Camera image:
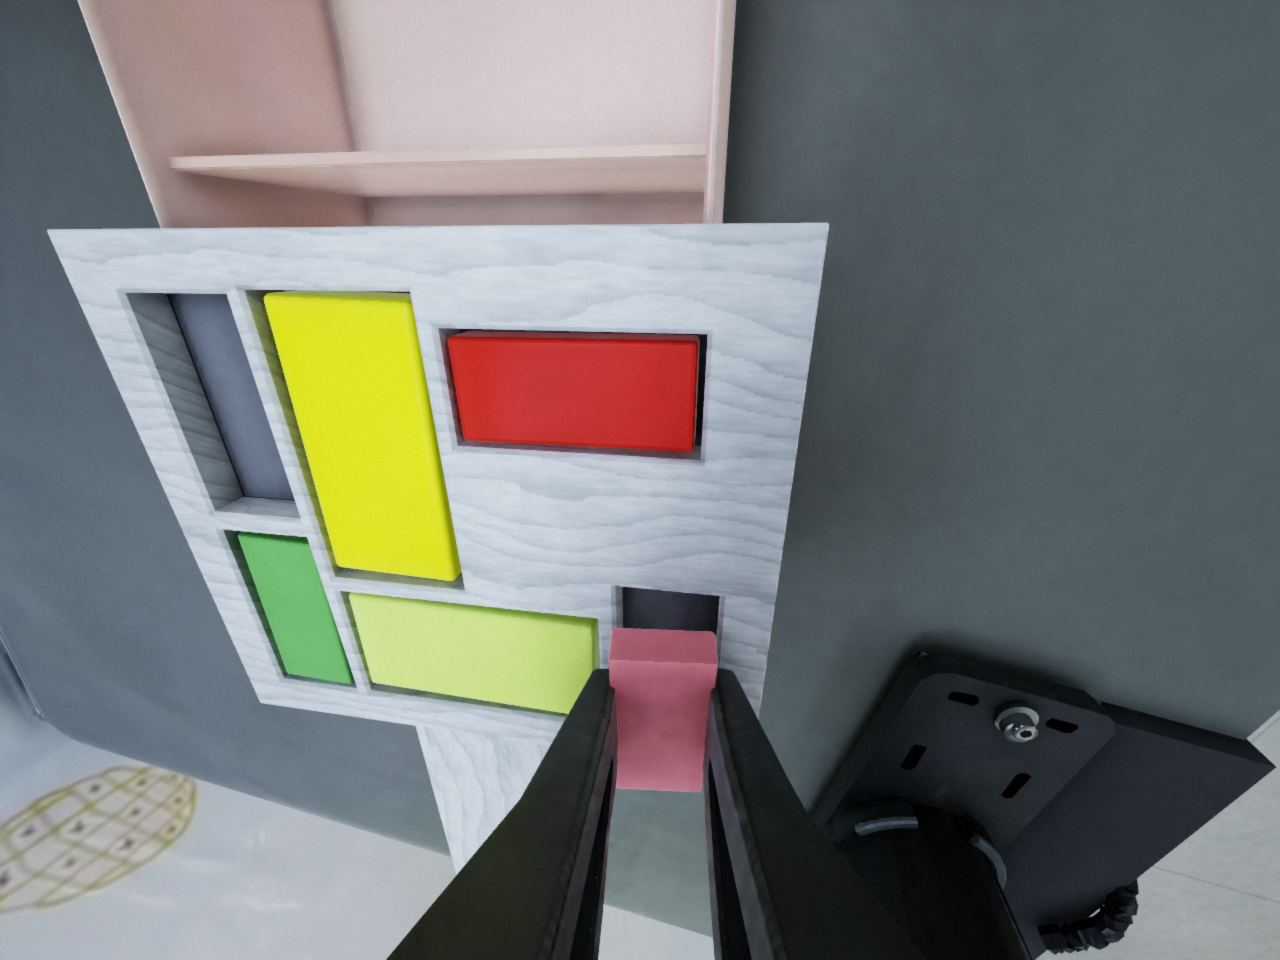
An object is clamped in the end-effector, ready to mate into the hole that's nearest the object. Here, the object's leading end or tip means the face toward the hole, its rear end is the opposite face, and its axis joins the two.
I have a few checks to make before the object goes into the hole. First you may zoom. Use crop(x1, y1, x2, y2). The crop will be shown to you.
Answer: crop(560, 540, 850, 830)
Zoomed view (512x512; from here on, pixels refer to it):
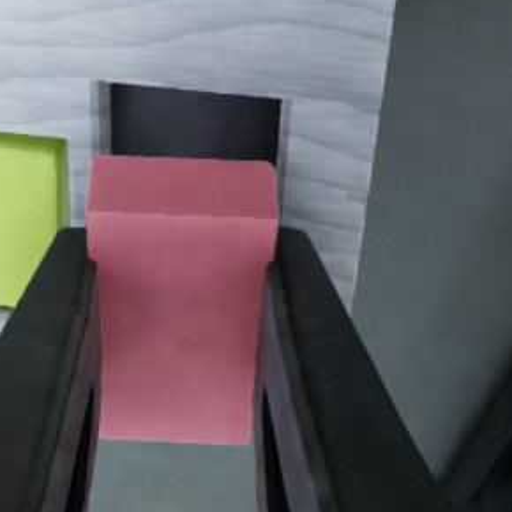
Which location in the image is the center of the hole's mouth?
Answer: [184, 242]
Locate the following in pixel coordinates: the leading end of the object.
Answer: [177, 281]
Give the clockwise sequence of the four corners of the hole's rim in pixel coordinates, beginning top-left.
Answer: [92, 81], [288, 100], [264, 380], [101, 357]
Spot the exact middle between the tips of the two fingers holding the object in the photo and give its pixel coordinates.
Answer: [179, 260]
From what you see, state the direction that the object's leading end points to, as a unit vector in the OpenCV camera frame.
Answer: [0.05, -0.53, 0.85]
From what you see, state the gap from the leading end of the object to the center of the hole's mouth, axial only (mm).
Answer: 6.0 mm
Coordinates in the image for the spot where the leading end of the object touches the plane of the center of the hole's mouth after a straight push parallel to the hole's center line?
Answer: [183, 241]
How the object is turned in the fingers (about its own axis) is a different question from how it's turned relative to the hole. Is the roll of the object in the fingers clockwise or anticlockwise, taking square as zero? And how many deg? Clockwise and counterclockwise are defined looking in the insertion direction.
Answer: 0 degrees
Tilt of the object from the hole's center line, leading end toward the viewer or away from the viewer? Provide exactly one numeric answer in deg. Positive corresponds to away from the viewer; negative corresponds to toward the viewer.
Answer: -6
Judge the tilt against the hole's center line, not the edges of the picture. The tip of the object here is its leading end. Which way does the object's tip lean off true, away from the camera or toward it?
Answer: Toward
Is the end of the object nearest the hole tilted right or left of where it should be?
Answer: left
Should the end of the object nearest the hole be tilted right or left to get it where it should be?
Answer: right
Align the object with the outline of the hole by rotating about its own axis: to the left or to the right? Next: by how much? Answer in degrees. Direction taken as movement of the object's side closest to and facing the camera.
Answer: Left, 1 degree
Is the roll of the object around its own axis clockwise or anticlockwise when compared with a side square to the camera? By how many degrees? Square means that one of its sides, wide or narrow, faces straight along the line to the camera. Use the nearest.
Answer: Clockwise, 1 degree
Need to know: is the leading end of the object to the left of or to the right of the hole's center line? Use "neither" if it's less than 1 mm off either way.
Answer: neither
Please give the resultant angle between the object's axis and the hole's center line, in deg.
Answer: 9 degrees
